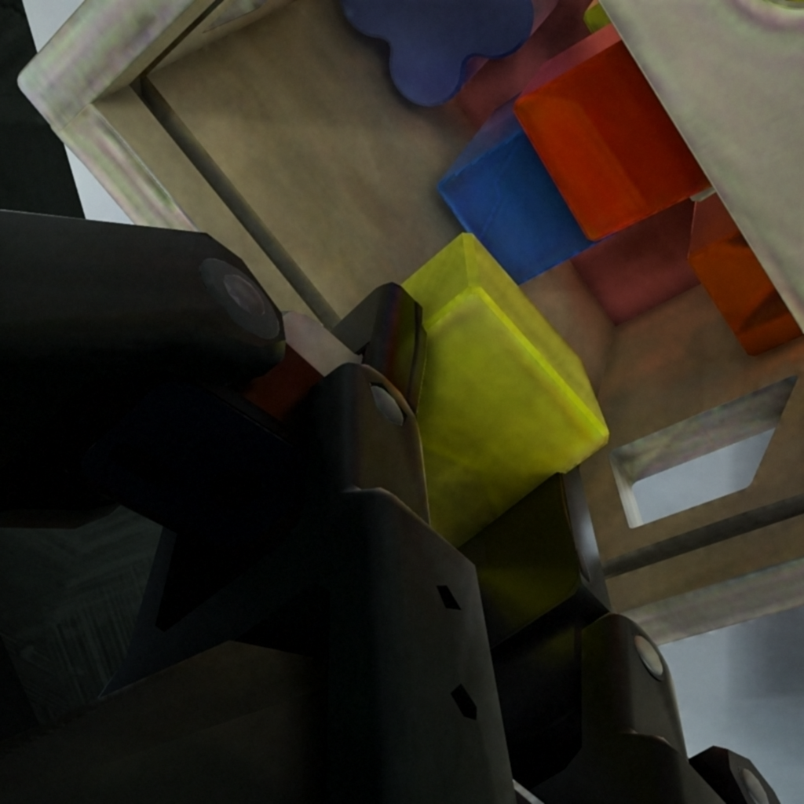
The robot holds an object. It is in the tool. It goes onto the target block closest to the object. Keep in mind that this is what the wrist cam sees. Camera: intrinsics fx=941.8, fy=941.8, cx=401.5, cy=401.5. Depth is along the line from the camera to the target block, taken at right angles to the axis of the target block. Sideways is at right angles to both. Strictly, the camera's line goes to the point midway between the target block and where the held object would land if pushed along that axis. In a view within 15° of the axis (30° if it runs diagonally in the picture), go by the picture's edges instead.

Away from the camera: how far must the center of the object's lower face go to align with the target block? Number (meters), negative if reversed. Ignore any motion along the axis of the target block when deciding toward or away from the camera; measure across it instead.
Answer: -0.002
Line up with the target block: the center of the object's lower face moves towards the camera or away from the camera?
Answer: towards
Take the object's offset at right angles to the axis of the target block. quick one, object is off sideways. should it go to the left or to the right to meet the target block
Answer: to the left
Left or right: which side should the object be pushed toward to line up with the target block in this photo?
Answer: left
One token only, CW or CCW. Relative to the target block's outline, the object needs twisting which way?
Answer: CW
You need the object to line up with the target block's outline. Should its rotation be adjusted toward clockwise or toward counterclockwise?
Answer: It should be adjusted toward clockwise.
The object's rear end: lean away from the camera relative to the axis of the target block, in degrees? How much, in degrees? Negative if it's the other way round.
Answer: -14
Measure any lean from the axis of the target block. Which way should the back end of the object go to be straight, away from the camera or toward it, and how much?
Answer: Away from the camera, 14 degrees.
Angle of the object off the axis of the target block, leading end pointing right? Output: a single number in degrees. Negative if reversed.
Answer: -11
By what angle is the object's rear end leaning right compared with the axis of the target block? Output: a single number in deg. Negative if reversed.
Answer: 11
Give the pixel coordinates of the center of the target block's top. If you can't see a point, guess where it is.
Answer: x=525, y=208
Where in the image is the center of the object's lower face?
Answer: x=456, y=353
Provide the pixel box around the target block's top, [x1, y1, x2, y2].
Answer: [432, 113, 621, 293]
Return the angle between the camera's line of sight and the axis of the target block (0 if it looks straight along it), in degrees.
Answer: 24°
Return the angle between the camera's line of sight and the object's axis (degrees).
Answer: 22°
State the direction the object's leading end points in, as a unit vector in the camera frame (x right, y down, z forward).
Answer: [0.03, -0.43, 0.90]
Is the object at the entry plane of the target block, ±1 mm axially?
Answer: no
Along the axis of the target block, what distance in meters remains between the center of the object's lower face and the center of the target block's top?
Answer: 0.060 m
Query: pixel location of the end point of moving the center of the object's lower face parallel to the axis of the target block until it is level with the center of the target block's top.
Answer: x=526, y=217
